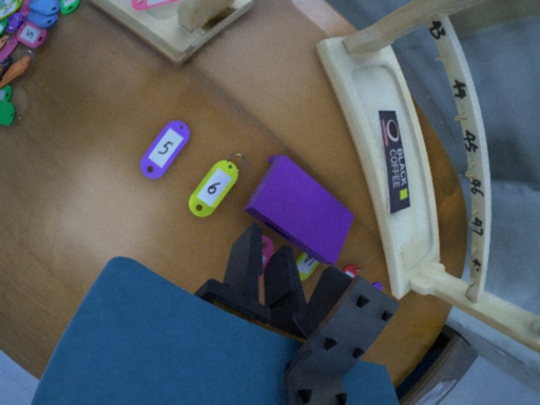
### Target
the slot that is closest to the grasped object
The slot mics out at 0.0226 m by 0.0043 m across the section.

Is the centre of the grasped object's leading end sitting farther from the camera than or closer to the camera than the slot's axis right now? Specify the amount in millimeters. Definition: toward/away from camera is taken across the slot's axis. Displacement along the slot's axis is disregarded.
Hard to tell from this view: probably between 6 mm closer and 5 mm farther. A closer look or another angle would help.

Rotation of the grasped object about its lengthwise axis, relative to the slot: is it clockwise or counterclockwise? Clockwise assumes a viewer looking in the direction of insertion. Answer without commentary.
clockwise

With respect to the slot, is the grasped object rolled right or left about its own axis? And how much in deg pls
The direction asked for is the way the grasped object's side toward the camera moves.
right, 12 degrees

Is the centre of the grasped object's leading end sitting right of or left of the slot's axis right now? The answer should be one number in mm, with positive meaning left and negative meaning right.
4

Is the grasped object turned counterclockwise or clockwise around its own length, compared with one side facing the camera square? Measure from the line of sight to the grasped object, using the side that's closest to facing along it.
clockwise
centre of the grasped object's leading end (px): [267, 237]
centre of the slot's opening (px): [277, 230]
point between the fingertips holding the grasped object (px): [262, 246]
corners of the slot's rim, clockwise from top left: [263, 222], [266, 221], [291, 239], [288, 239]
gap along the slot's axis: 6 mm
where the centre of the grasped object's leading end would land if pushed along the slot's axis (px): [271, 229]
